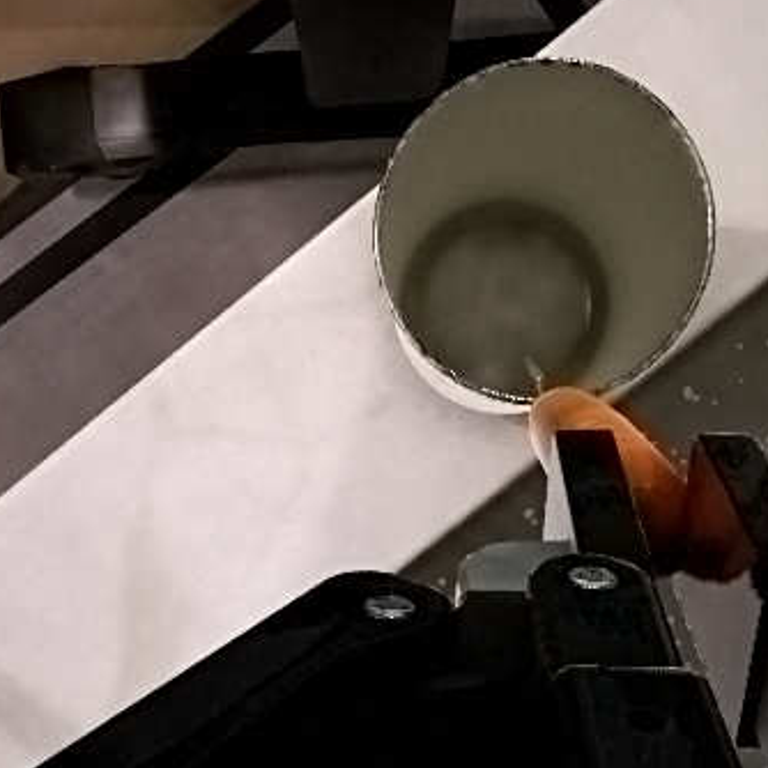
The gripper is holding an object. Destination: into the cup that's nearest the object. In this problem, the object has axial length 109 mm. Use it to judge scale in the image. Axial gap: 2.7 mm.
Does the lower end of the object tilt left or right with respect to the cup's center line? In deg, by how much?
Left, 1.0°
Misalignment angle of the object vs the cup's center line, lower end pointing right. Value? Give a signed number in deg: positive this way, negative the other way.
-1.0
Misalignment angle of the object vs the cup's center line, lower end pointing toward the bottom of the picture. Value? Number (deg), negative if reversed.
-13.8
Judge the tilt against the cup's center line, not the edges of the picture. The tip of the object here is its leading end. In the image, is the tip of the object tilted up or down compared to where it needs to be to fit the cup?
up
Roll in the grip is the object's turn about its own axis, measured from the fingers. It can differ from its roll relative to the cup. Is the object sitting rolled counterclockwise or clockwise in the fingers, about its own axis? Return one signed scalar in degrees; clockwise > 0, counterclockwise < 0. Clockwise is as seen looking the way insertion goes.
-27.7
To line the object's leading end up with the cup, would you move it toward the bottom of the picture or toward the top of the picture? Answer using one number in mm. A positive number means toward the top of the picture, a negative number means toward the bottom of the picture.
31
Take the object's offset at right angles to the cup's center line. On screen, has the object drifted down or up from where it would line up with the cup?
Down
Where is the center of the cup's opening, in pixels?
[544, 232]
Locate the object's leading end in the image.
[541, 392]
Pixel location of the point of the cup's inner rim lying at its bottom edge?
[541, 398]
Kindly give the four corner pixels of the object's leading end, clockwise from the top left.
[522, 358], [528, 355], [560, 425], [555, 428]
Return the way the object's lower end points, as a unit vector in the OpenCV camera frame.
[0.02, -0.33, 0.94]
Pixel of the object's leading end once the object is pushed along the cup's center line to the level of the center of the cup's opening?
[540, 393]
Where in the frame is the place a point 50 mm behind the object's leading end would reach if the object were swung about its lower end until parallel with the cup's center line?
[577, 364]
